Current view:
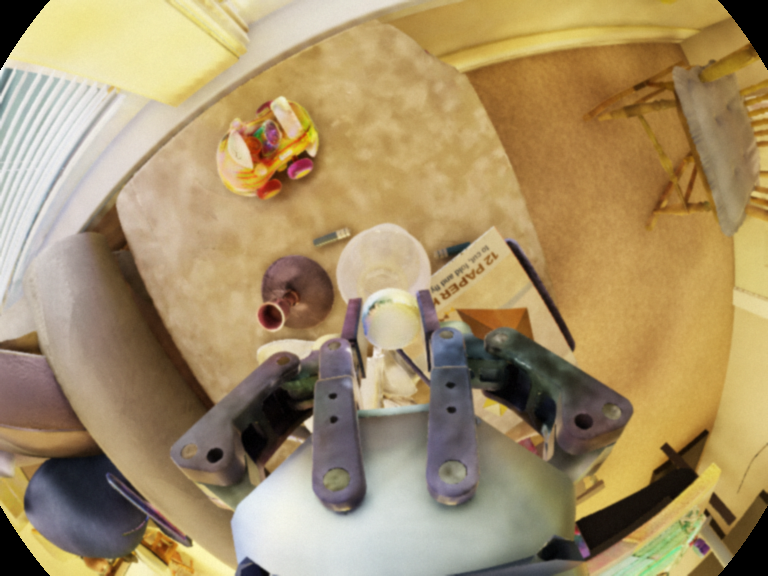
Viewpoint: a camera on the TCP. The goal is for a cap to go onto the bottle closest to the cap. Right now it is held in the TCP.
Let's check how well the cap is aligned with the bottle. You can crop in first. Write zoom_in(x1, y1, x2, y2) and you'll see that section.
zoom_in(350, 250, 470, 370)
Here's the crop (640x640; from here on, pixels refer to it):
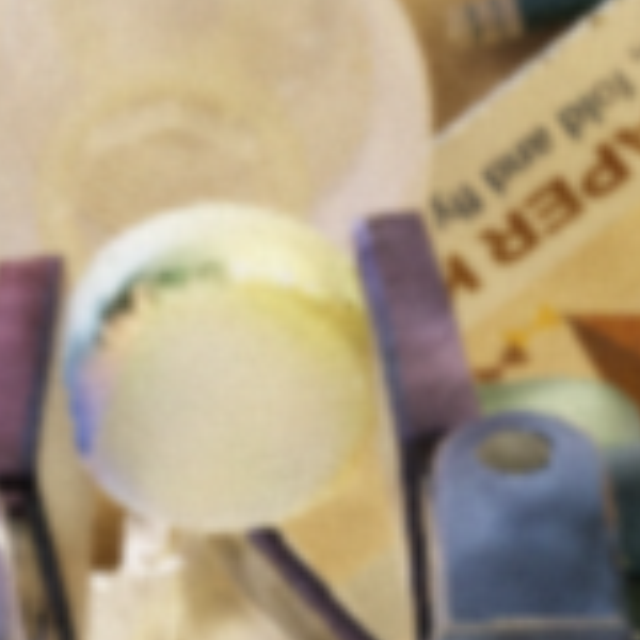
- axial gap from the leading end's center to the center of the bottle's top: 17 mm
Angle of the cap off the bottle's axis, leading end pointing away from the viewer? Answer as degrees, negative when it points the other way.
-12
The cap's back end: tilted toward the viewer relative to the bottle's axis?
no
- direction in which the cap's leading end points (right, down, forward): [0.00, -0.45, 0.89]
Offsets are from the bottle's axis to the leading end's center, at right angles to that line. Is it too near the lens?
No
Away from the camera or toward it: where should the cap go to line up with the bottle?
Toward it
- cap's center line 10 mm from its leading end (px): (222, 405)
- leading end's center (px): (220, 344)
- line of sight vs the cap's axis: 32°
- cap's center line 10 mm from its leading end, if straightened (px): (219, 382)
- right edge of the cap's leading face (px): (377, 351)
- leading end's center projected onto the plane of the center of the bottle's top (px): (220, 289)
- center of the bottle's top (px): (168, 227)
